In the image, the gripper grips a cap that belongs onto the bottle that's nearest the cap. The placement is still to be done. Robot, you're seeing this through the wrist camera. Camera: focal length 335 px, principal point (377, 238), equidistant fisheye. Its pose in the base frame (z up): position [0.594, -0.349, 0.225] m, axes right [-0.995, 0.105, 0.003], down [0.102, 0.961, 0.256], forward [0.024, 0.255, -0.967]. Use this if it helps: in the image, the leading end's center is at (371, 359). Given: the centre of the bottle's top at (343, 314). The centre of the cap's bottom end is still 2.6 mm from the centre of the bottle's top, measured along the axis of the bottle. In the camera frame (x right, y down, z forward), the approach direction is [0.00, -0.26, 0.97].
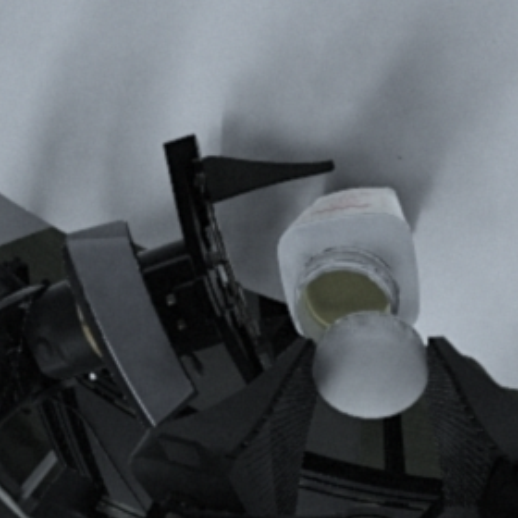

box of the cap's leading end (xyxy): [316, 310, 426, 400]
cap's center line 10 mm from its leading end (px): (370, 376)
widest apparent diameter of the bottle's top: 103 px
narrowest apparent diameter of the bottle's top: 89 px
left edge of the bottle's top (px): (293, 308)
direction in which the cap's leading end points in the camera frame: [-0.01, -0.23, 0.97]
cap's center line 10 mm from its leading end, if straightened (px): (370, 376)
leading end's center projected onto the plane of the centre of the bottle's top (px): (371, 355)
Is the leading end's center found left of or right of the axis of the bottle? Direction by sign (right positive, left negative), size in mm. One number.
11
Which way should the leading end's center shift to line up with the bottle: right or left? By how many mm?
left, 11 mm
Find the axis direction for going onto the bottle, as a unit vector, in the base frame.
[0.00, 0.00, -1.00]
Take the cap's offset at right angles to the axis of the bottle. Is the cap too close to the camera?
No.
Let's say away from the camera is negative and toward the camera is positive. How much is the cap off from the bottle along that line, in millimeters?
-16 mm
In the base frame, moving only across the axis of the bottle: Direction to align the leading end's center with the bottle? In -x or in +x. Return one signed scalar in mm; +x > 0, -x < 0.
7
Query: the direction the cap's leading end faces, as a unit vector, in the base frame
[0.01, 0.02, -1.00]
